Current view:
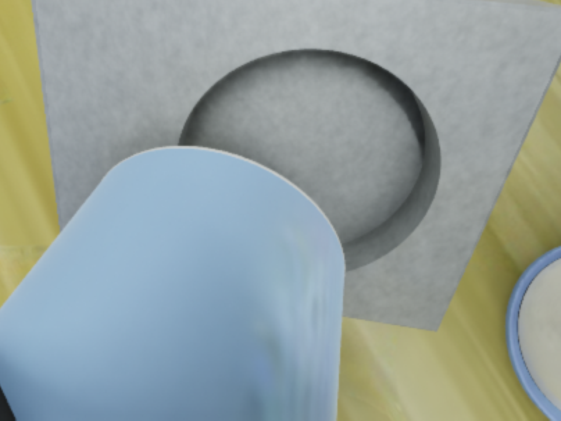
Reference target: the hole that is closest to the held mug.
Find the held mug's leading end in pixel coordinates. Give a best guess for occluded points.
(211, 250)
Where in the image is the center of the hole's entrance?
(301, 178)
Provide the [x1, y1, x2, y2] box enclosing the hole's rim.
[175, 49, 441, 276]
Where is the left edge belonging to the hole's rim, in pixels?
(175, 165)
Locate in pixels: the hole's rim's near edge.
(321, 49)
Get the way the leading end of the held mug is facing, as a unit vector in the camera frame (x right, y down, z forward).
[0.27, -0.56, 0.78]
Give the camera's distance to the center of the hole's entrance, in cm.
13.5 cm
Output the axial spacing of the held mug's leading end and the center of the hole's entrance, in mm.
15.2
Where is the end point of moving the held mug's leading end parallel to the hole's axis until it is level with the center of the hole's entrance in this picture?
(218, 222)
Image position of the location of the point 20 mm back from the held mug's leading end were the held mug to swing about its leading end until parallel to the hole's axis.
(200, 298)
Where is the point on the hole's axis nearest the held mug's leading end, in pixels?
(304, 205)
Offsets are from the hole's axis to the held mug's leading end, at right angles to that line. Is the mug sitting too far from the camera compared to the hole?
Yes
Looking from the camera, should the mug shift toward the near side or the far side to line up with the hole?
Near side
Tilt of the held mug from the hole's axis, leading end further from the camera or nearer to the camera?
nearer
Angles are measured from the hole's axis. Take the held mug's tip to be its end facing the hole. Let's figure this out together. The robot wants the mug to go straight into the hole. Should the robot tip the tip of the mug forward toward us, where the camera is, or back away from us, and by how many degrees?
Back away from us, 9 degrees.
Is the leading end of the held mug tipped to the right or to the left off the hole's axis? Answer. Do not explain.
right
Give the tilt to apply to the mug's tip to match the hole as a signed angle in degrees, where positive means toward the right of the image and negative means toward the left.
-8°
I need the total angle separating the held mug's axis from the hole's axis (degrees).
12
